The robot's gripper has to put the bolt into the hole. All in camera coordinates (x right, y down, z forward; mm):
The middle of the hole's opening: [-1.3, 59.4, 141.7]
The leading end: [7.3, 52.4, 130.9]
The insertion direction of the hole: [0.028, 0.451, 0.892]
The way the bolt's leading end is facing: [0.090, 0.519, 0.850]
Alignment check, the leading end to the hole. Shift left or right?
Left

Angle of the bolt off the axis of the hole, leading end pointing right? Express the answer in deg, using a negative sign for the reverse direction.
3.6

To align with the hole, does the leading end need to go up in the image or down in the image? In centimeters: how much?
Down, 0.1 cm

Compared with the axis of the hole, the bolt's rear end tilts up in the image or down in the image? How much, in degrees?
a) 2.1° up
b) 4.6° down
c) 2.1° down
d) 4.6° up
d
